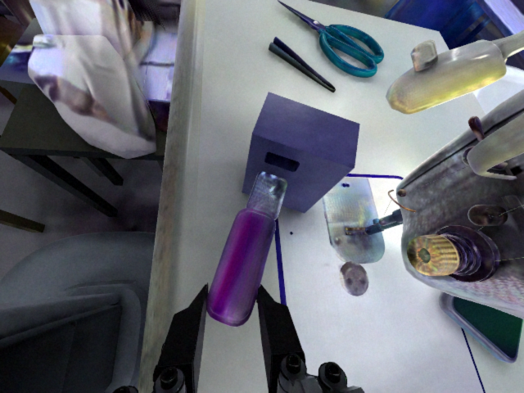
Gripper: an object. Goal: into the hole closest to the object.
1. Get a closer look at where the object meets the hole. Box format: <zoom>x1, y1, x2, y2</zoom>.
<zoom>210, 150, 410, 350</zoom>
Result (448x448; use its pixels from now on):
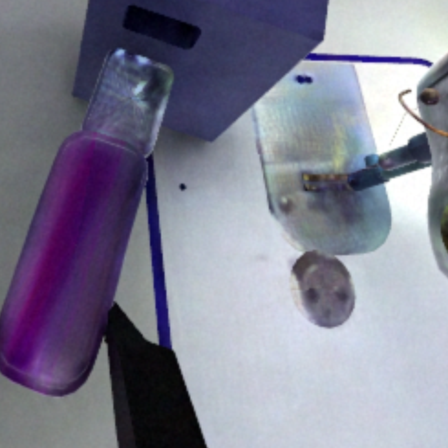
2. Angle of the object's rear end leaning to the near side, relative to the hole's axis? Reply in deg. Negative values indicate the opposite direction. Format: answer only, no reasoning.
-4
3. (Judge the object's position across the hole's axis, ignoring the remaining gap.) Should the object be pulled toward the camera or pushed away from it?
pulled
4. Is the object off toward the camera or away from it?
away
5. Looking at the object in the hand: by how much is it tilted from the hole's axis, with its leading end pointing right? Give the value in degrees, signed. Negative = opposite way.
1
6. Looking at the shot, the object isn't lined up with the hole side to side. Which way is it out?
Left
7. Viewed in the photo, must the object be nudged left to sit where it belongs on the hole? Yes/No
No
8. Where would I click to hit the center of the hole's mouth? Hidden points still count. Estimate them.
(160, 28)
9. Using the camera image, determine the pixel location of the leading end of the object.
(141, 61)
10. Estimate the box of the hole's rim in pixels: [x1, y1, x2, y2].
[120, 2, 204, 51]
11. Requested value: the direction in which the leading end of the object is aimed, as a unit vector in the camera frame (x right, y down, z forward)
[0.29, -0.89, 0.35]
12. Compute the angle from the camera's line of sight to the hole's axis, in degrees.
56
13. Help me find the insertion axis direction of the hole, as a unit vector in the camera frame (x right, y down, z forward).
[0.28, -0.87, 0.41]
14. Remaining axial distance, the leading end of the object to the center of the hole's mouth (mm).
7.8 mm
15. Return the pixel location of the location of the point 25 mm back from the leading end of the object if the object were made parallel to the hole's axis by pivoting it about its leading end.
(121, 127)
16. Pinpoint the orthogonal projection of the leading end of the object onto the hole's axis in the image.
(154, 47)
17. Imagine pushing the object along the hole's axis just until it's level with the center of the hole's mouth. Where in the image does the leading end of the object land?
(147, 42)
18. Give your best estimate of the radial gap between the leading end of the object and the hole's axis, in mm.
11.0
